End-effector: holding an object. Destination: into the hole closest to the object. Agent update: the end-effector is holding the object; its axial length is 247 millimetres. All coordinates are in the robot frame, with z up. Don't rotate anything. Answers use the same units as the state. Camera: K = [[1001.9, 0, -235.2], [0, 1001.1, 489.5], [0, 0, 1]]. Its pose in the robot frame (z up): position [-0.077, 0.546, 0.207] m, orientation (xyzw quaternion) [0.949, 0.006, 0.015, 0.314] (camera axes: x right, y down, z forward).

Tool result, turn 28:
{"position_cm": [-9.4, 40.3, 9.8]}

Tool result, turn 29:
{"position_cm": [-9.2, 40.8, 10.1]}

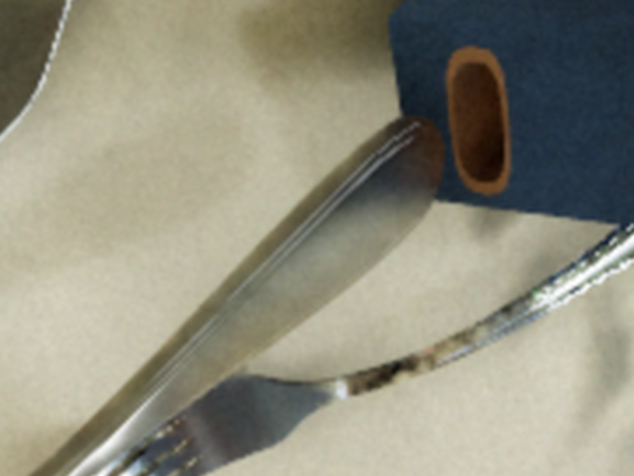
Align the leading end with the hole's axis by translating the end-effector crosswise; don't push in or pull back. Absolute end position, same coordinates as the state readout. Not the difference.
[-9.1, 41.1, 10.6]

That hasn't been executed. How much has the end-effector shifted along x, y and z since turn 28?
[0.2, 0.5, 0.3]
